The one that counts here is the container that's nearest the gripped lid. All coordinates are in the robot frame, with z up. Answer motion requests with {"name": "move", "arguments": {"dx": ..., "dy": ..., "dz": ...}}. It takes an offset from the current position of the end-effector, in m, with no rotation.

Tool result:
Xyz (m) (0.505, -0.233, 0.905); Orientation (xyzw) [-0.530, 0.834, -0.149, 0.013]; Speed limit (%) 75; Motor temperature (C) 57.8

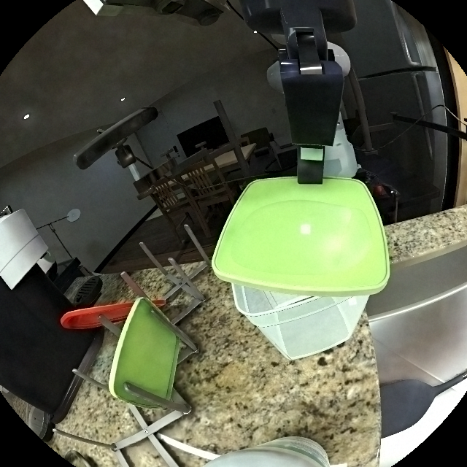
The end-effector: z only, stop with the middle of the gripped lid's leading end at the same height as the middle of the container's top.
{"name": "move", "arguments": {"dx": 0.000, "dy": 0.000, "dz": -0.016}}

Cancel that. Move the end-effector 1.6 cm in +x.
{"name": "move", "arguments": {"dx": 0.016, "dy": 0.000, "dz": 0.000}}
